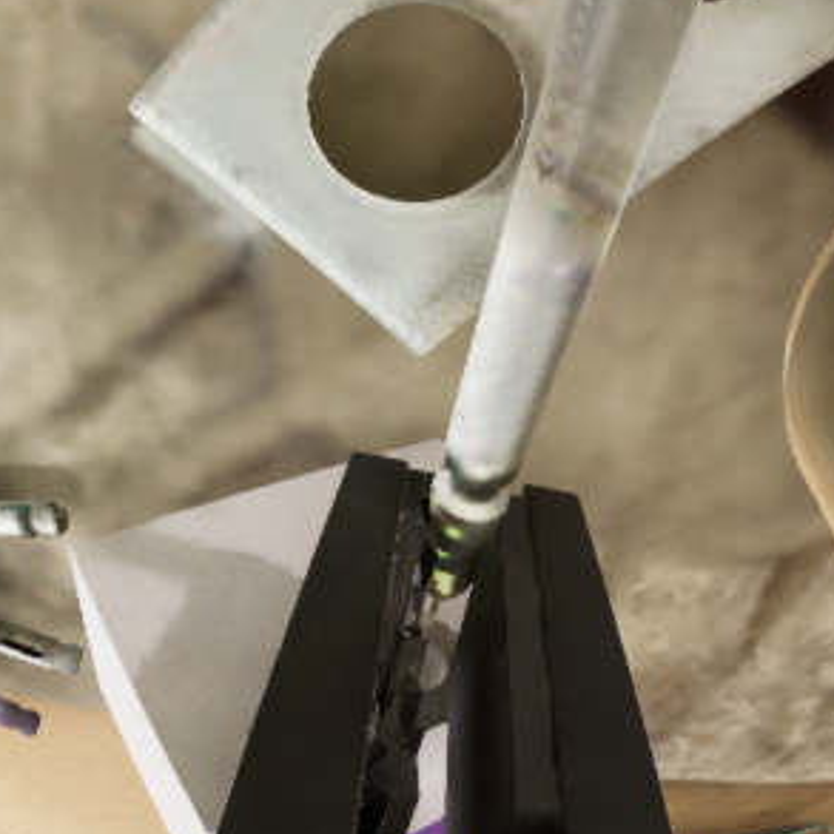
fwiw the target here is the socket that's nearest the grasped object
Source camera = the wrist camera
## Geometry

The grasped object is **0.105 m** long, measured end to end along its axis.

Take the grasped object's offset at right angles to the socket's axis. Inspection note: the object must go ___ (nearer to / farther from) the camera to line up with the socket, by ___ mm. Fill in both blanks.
Nearer to, 4.6 mm
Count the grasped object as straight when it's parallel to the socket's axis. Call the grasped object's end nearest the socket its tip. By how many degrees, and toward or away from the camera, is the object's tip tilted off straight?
14 degrees, away from the camera.
